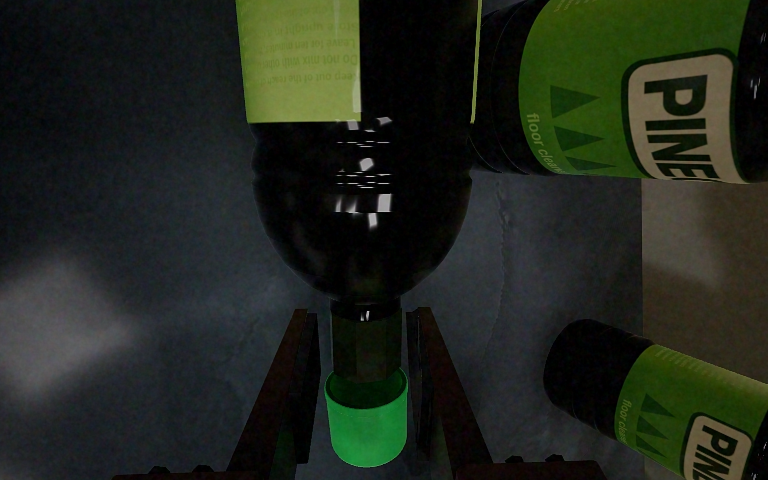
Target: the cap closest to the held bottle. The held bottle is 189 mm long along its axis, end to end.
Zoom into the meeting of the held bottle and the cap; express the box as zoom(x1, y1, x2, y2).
zoom(230, 150, 560, 480)
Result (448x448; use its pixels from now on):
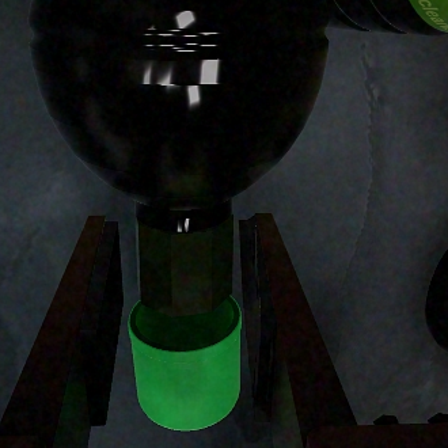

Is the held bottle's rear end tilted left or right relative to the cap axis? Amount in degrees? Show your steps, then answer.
Leading end at (184, 288)
50 mm back along its center line: (181, 98)
If it were straight, that would be at (174, 99)
The difference has a component of 7.4 px right
At about 4.29 px/mm, that's 7.4 / 4.29 = 1.7 mm
Its rear end leans asin(1.7 / 50) = 2° that way, so its leading end points left
=> 2° right

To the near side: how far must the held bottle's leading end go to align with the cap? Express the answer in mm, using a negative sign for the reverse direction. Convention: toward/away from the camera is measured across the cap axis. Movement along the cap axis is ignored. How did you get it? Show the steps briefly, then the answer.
Leading end at (184, 288), cap at (184, 314)
Gap along the axis ≈ 10.2 mm
Pushed straight in, it lands at (186, 322)
Its miss has a component of 7.9 px to the near side
Scale that way ≈ 2.3 px/mm
Offset = 7.9 / 2.3 = 3.4 mm
=> -3.4

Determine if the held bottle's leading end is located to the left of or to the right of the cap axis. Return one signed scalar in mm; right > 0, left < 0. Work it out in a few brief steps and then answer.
Leading end at (184, 288), cap at (184, 314)
Gap along the axis ≈ 10.2 mm
Pushed straight in, it lands at (186, 322)
Its miss has a component of 0.7 px right
Scale that way ≈ 3.77 px/mm
Offset = 0.7 / 3.77 = 0.2 mm
=> 0.2

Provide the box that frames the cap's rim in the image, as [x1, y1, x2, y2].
[135, 287, 233, 347]

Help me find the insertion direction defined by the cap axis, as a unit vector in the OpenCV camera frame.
[0.04, 0.96, 0.27]
